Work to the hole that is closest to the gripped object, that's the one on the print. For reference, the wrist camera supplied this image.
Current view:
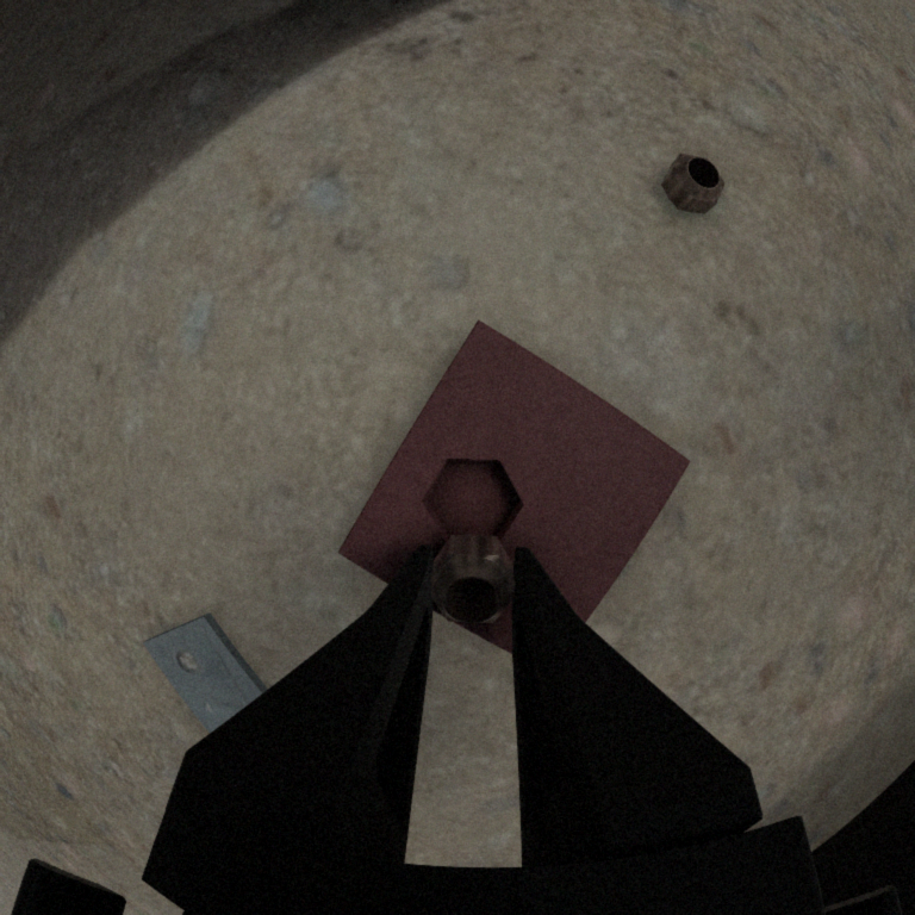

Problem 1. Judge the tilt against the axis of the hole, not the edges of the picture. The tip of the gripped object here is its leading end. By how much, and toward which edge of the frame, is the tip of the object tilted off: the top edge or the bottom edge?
12.1° toward the top edge
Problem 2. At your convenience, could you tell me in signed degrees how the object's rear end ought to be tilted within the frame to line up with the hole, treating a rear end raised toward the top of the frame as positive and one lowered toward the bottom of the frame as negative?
+12.1°
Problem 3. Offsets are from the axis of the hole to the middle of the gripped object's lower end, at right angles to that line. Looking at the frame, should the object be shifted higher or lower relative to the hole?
Higher
